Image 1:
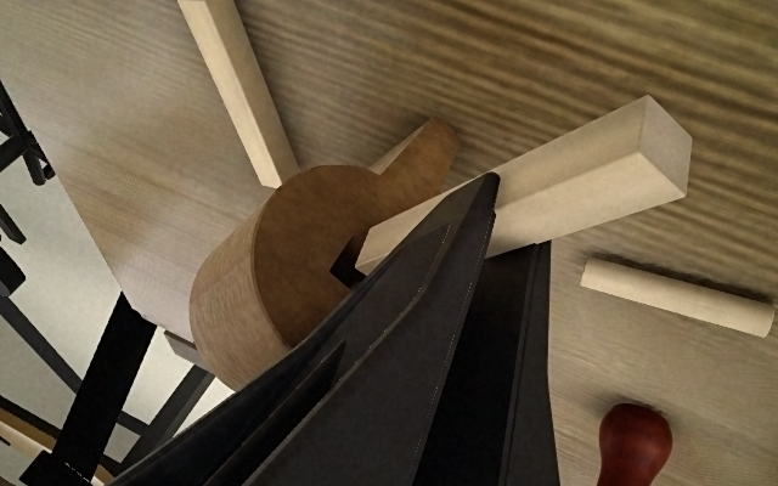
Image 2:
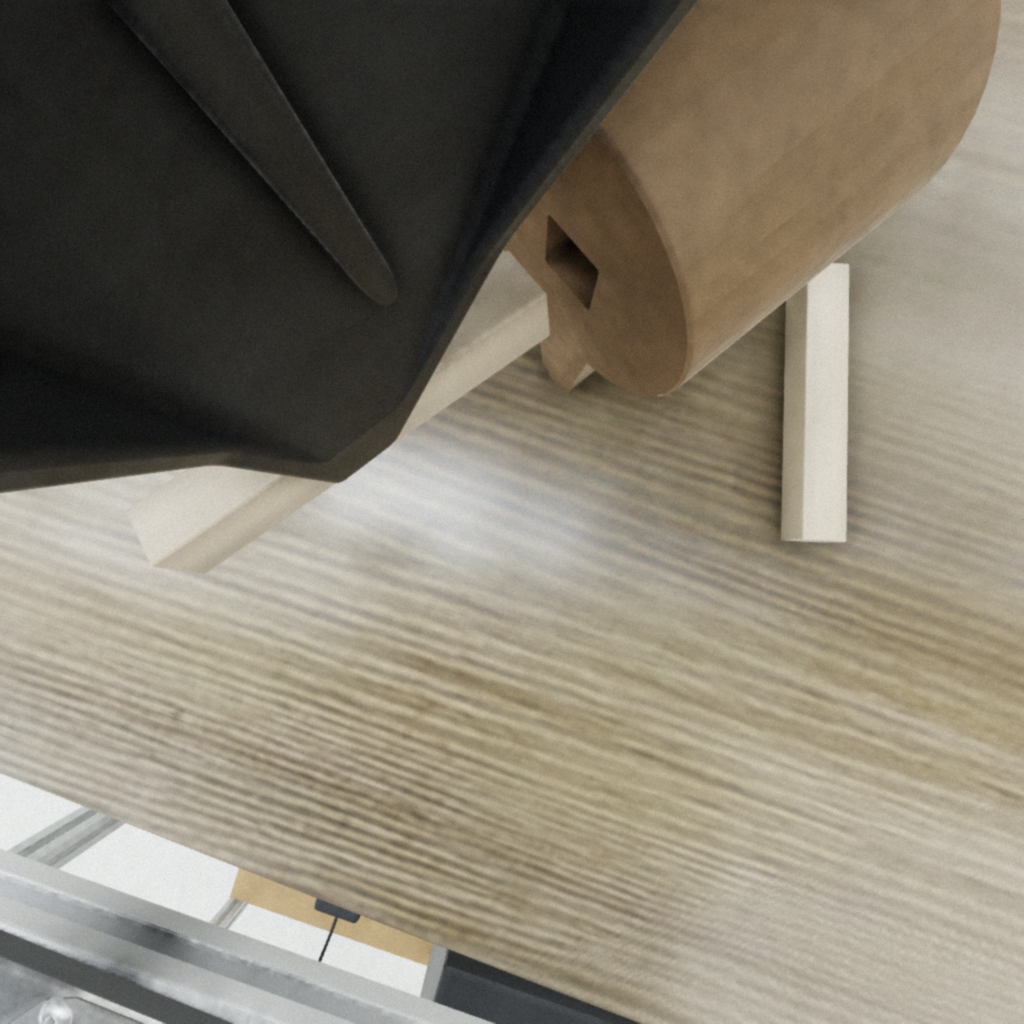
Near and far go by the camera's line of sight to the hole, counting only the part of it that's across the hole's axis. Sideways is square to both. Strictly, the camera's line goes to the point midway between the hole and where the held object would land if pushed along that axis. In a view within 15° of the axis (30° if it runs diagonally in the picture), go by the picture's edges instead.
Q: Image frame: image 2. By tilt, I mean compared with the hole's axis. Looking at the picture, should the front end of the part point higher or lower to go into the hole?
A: higher
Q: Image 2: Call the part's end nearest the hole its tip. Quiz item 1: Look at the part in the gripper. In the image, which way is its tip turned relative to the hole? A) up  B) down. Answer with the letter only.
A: B
